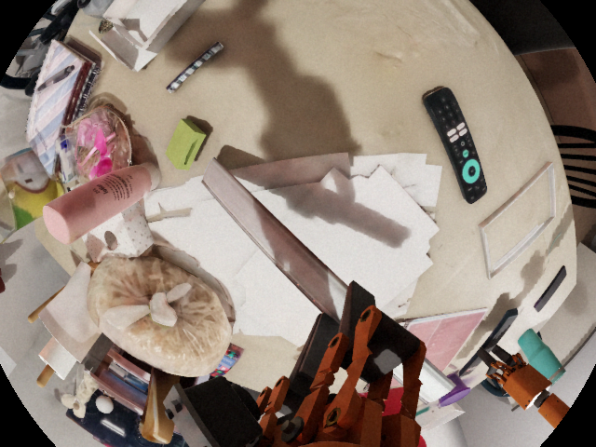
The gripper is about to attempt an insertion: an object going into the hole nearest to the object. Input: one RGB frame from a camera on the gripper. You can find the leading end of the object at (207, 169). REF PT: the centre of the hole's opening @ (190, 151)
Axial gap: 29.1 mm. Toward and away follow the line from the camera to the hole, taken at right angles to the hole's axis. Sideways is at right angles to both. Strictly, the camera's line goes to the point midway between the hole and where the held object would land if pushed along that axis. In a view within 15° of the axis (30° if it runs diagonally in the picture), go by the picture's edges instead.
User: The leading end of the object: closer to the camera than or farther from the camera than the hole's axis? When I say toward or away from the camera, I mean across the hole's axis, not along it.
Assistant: Farther

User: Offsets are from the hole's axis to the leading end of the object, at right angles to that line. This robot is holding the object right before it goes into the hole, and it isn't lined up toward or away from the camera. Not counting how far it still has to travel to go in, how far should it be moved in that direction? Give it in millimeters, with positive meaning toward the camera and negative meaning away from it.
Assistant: +10 mm

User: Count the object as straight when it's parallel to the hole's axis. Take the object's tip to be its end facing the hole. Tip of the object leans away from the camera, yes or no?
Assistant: Yes

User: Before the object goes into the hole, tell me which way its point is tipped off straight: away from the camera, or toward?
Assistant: Away

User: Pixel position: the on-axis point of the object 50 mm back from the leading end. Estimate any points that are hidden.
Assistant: (232, 197)

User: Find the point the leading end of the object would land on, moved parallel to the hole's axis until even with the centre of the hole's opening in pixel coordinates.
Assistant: (194, 156)

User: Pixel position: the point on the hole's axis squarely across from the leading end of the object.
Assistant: (202, 164)
